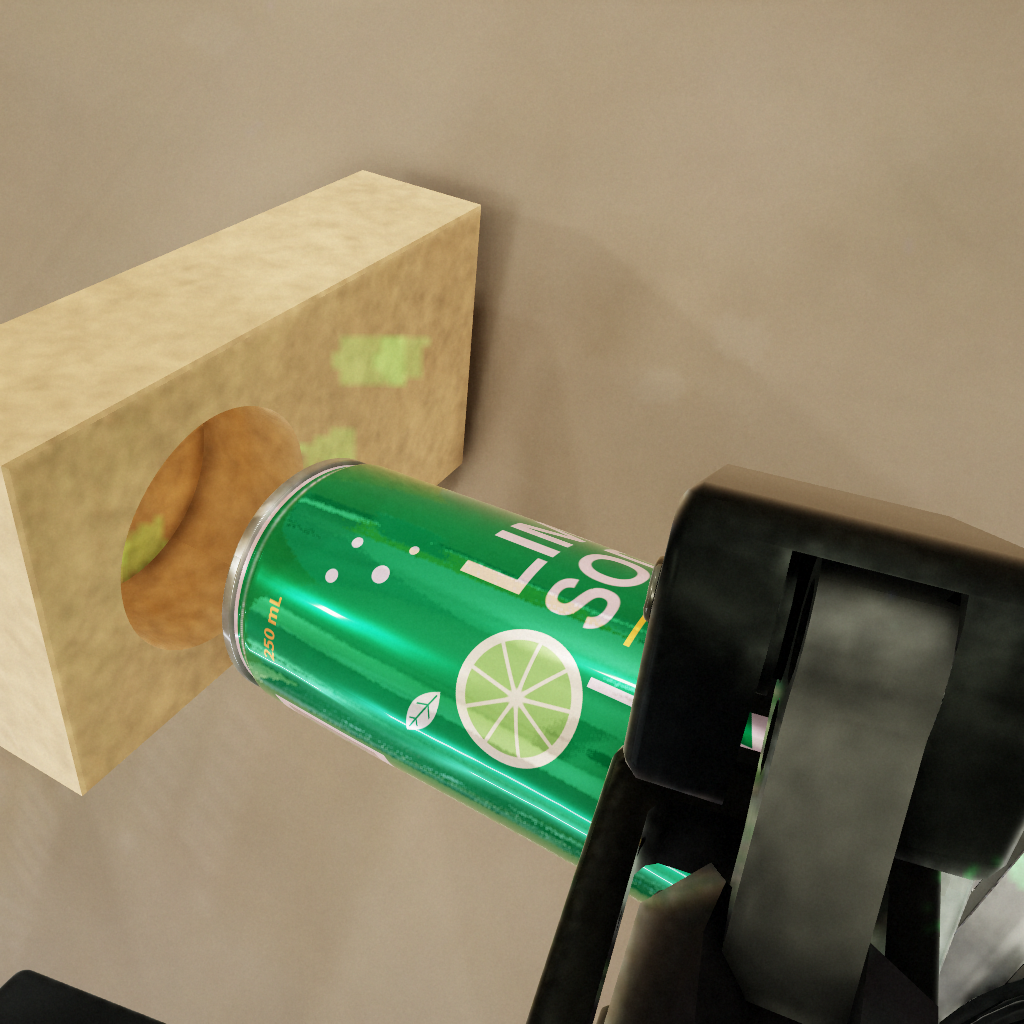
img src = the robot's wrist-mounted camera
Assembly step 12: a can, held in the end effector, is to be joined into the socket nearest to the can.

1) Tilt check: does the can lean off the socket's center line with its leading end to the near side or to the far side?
far side

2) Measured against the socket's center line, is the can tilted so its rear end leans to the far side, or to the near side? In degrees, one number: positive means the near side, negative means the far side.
+9

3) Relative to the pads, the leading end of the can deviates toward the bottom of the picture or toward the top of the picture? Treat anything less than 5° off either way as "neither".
neither

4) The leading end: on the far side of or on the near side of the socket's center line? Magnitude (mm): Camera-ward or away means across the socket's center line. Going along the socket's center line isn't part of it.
5 mm to the far side

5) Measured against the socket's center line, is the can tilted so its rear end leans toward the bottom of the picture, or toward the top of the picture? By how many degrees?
0°
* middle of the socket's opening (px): (221, 530)
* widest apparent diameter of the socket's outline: 264 px
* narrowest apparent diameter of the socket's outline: 151 px
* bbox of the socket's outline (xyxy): [120, 406, 302, 649]
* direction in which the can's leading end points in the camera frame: [-0.82, -0.31, 0.48]
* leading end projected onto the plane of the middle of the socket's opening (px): (233, 536)
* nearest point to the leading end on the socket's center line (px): (302, 567)
